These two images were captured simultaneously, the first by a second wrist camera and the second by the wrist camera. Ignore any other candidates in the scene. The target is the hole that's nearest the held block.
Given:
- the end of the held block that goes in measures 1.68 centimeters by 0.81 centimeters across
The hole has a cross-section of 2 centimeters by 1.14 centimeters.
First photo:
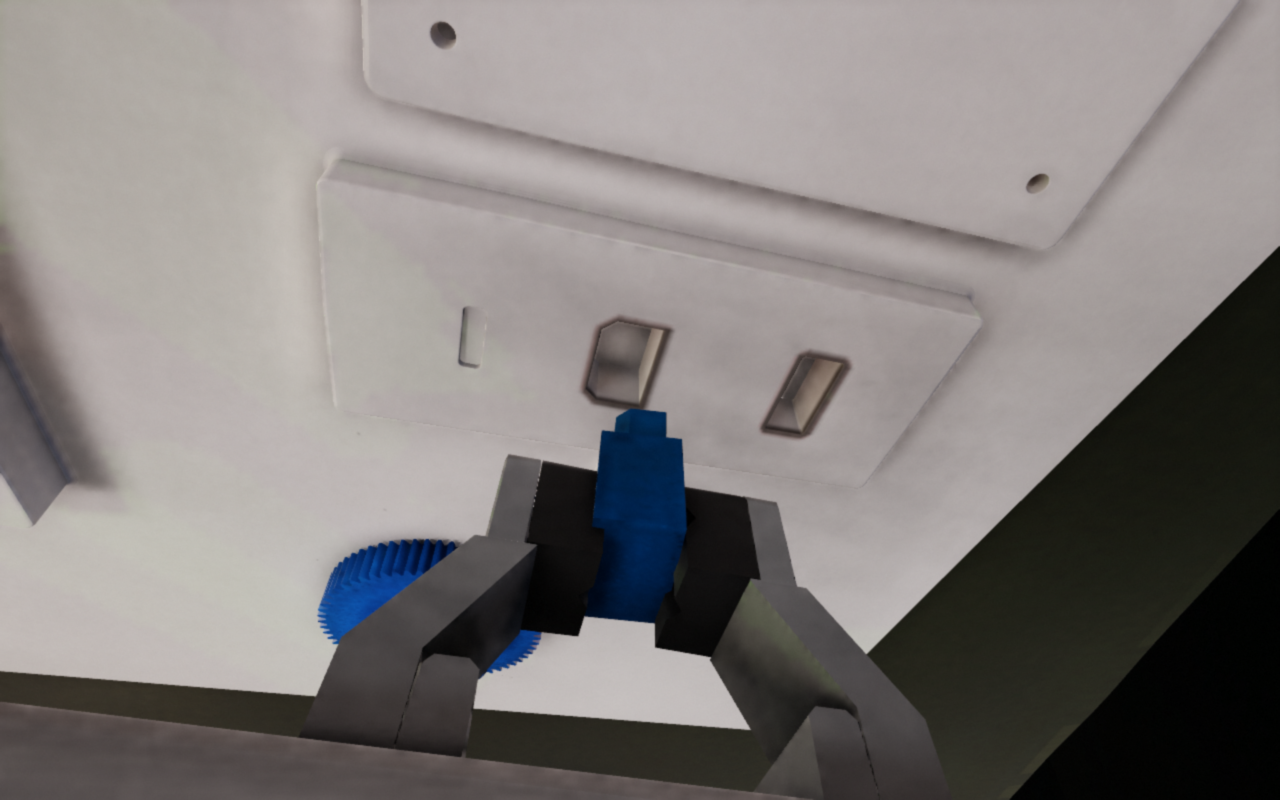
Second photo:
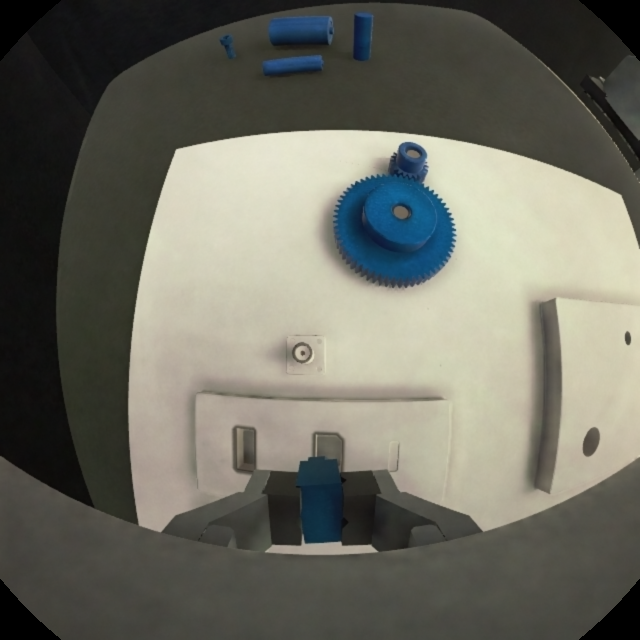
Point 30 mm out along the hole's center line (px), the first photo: [623, 489]
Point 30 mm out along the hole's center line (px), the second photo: [325, 482]
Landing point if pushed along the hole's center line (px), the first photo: [633, 363]
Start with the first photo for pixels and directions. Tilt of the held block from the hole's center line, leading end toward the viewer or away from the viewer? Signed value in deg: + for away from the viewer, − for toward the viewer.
+6
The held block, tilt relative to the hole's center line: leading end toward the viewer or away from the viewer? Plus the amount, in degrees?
Away, 6°
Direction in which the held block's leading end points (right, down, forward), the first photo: [0.02, -0.60, 0.80]
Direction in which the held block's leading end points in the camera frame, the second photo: [-0.01, 0.09, 1.00]
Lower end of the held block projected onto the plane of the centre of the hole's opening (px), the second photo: [324, 459]
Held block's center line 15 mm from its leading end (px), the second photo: [322, 497]
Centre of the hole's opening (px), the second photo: [328, 456]
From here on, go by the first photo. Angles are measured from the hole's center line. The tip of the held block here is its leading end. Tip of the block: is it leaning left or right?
Right.
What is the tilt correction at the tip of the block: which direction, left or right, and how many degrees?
Left, 2°
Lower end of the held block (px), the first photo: [635, 448]
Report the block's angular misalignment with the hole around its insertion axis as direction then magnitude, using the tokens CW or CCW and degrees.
CCW 6
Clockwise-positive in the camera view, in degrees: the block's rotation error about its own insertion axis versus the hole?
-6°
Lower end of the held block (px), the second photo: [321, 476]
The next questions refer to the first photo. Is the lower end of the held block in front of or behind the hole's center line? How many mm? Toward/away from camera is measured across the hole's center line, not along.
In front, 0.6 mm
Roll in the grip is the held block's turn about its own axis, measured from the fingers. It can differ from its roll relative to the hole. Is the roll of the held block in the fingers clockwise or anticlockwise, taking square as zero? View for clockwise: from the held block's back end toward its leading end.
Anticlockwise
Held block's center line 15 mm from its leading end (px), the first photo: [632, 515]
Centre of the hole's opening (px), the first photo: [622, 366]
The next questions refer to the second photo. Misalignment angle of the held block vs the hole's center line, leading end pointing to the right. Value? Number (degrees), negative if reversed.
-4
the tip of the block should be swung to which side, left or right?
right
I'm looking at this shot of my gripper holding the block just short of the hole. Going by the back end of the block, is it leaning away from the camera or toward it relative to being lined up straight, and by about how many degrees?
Away from the camera, 5°
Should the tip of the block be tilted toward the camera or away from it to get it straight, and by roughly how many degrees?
Away from the camera, 5°
